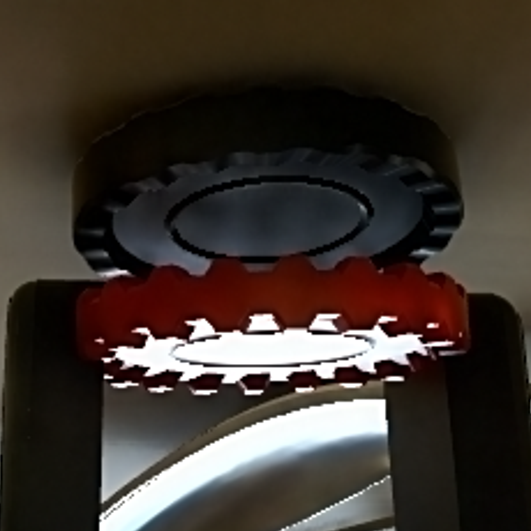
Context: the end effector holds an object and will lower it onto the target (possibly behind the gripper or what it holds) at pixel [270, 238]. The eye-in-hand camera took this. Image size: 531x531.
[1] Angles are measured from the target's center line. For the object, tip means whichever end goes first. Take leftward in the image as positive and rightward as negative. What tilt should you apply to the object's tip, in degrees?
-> 2°

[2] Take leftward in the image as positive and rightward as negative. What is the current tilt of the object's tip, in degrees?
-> -2°

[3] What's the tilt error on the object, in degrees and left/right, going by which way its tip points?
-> 2° right

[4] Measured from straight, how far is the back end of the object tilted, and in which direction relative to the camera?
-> 9°, away from the camera

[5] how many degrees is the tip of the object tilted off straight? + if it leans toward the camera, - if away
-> +9°

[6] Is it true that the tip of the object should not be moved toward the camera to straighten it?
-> Yes

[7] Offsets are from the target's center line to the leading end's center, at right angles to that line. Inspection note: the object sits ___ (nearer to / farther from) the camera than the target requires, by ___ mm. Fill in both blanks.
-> Farther from, 1.7 mm

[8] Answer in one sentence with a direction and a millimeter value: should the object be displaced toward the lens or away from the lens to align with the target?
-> It should be displaced 1.7 mm toward the lens.

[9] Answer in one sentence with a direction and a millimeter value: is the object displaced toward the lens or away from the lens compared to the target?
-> It is displaced 1.7 mm away from the lens.
